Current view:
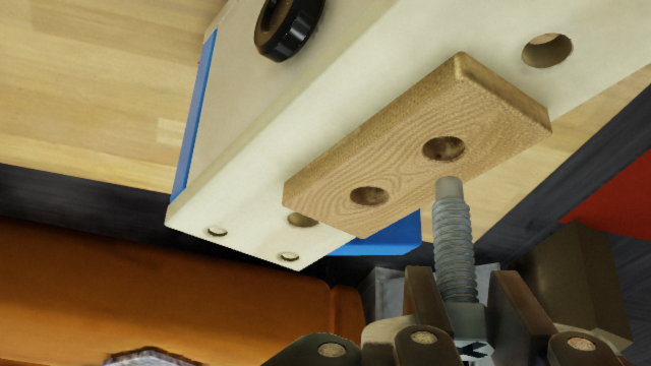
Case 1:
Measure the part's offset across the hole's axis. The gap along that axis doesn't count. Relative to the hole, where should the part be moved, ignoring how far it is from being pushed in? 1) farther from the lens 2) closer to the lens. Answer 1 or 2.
2

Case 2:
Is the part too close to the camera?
No.

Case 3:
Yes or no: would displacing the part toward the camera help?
Yes
